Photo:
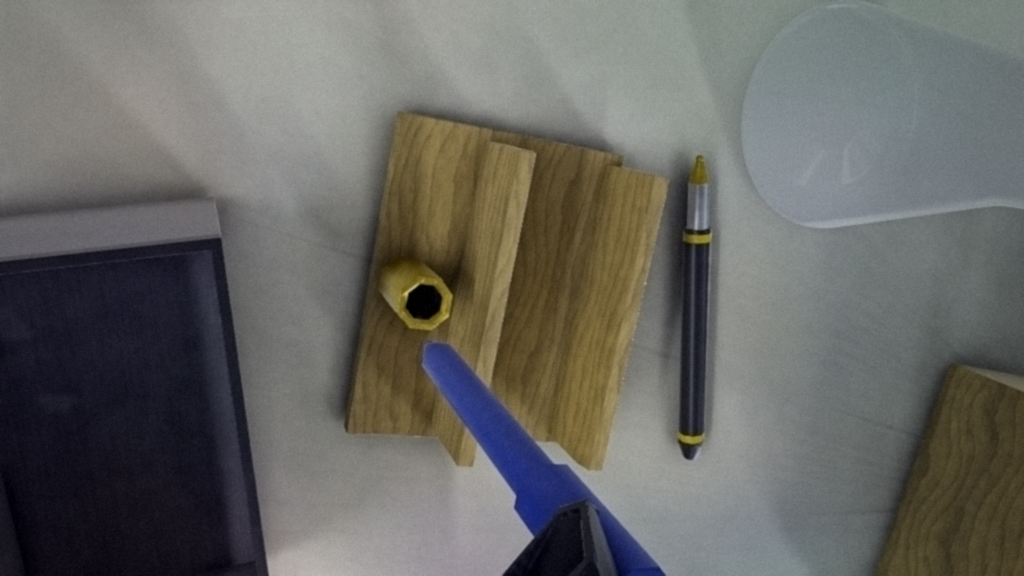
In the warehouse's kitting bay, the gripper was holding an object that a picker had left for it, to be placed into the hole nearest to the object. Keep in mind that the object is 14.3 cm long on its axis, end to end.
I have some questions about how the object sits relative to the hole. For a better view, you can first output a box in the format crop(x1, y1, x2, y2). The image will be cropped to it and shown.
crop(340, 250, 510, 420)
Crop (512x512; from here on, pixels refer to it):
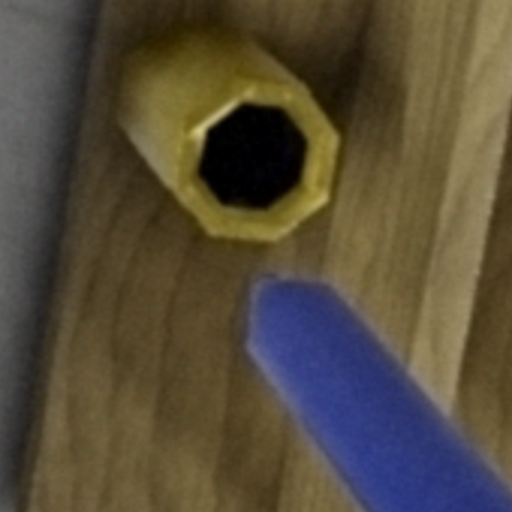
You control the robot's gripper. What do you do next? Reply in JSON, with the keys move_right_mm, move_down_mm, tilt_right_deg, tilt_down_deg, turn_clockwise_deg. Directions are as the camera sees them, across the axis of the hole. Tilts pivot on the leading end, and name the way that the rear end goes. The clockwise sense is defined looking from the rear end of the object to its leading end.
{"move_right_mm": 2.0, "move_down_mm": -10.3, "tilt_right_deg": 1, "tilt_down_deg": 1, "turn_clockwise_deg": 0}
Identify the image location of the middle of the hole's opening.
(256, 160)
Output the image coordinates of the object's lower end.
(263, 284)
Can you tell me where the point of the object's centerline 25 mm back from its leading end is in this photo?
(329, 366)
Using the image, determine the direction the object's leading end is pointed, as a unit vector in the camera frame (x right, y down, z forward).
[-0.33, -0.24, 0.91]
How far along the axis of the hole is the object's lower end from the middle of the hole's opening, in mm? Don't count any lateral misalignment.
9 mm
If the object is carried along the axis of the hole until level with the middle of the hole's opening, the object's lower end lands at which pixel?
(240, 256)
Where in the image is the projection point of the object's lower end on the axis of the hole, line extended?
(280, 184)
